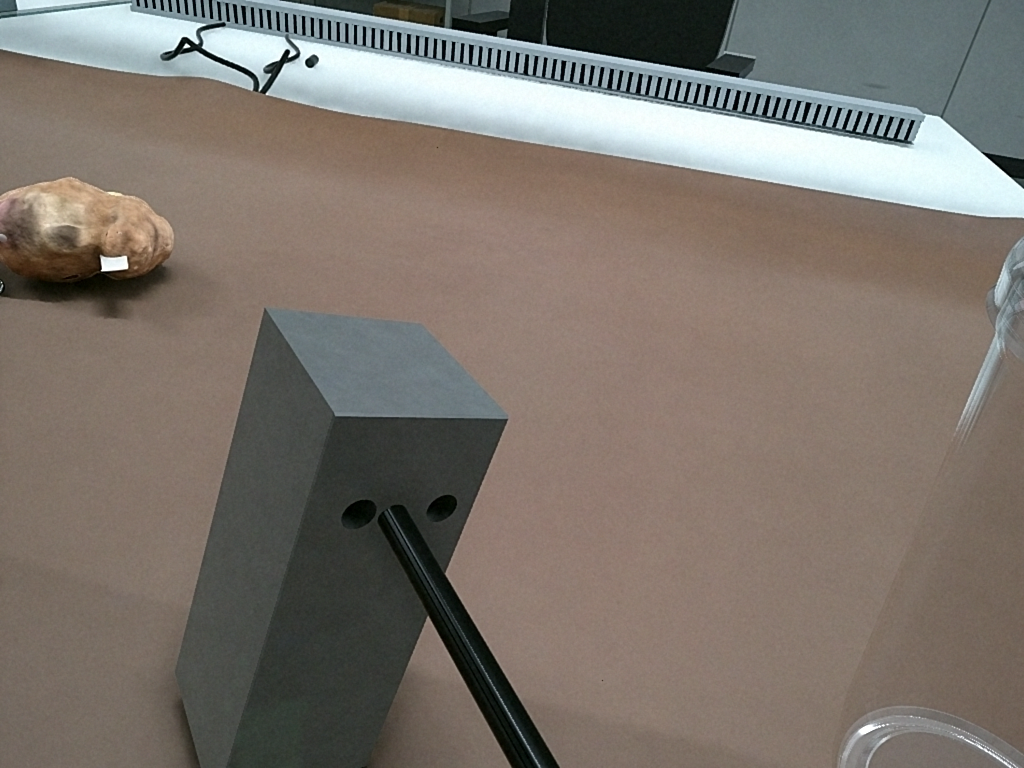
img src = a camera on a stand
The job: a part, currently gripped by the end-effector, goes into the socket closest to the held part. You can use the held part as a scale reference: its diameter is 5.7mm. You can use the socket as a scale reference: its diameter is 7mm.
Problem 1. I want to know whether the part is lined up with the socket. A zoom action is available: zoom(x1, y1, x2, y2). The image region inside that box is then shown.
zoom(290, 440, 480, 630)
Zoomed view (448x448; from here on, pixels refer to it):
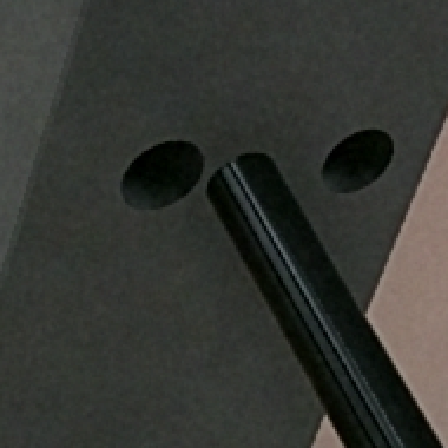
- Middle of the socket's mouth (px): (163, 175)
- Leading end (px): (241, 180)
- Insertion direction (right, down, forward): [-0.52, -0.51, 0.69]
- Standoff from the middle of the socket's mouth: 6.0 mm
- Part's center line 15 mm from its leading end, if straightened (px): (326, 312)
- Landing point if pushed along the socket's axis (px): (210, 132)

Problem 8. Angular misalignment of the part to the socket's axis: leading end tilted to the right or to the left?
Right

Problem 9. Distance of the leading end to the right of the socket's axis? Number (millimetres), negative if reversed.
+4.9

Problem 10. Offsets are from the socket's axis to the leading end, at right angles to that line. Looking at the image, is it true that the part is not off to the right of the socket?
No

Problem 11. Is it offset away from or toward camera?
Toward

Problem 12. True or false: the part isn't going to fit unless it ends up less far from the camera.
False

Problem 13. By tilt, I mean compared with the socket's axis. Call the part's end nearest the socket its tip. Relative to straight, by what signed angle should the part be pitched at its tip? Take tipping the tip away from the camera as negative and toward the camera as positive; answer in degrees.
-4°

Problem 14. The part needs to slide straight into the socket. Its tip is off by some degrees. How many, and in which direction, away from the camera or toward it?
4 degrees, toward the camera.
